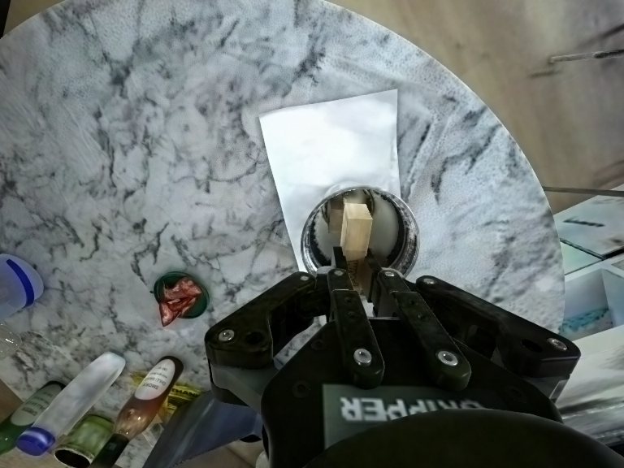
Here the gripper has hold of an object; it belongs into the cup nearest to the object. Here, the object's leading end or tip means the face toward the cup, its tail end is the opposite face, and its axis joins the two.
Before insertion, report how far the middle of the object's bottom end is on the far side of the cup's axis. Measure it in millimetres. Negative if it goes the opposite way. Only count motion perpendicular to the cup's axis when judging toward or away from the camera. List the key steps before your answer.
Leading end at (349, 249), cup at (359, 247)
Gap along the axis ≈ 10.9 mm
Pushed straight in, it lands at (348, 243)
Its miss has a component of 6.3 px to the near side
Scale that way ≈ 1.13 px/mm
Offset = 6.3 / 1.13 = 5.6 mm
Final answer: -5.6
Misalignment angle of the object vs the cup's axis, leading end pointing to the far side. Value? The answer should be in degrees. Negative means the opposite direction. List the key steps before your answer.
If it were straight, the object would be seen about 26° from end-on
It's seen about 32° from end-on
Its tail end leans 32 - 26 = 6° to the far side, so its leading end points to the near side
Final answer: -6
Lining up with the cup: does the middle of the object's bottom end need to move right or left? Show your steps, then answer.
Leading end at (349, 249), cup at (359, 247)
Gap along the axis ≈ 10.9 mm
Pushed straight in, it lands at (348, 243)
Its miss has a component of 9.8 px left
Scale that way ≈ 1.26 px/mm
Offset = 9.8 / 1.26 = 7.8 mm
Final answer: Right
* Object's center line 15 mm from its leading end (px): (351, 260)
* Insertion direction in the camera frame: [0.07, -0.37, 0.93]
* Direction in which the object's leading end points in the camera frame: [0.04, -0.47, 0.88]
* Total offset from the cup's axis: 9.6 mm
